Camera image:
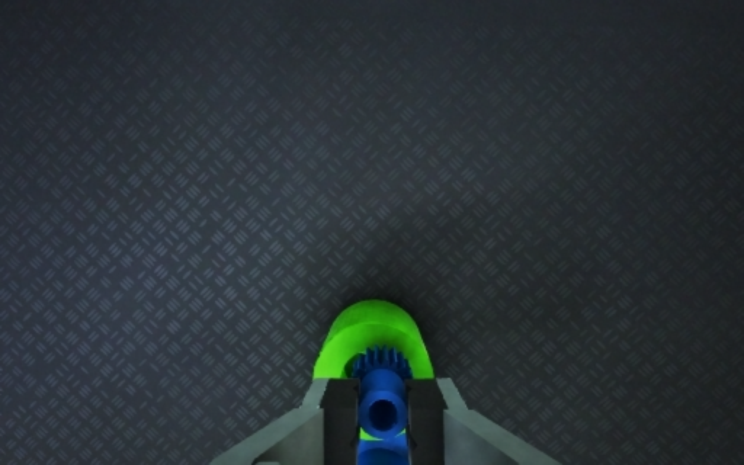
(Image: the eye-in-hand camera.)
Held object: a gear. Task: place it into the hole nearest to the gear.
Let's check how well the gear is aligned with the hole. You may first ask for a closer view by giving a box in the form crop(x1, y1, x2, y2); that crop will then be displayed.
crop(270, 220, 480, 430)
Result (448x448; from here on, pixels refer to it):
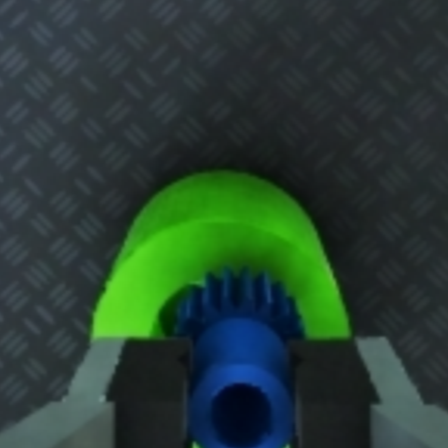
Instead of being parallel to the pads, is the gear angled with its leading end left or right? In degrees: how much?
0°
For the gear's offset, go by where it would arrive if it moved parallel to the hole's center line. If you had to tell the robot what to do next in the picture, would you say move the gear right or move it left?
I'd say move it left.
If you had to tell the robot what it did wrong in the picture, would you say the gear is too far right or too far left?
I'd say it's too far right.
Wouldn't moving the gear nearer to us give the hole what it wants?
No
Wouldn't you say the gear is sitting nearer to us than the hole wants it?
Yes
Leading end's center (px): [238, 327]
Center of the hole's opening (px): [220, 346]
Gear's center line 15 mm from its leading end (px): [240, 388]
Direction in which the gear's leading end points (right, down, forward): [0.02, -0.03, 1.00]
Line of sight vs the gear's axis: 31°
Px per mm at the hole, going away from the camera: 5.2
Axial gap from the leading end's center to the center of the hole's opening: 6.4 mm
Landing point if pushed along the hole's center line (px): [238, 306]
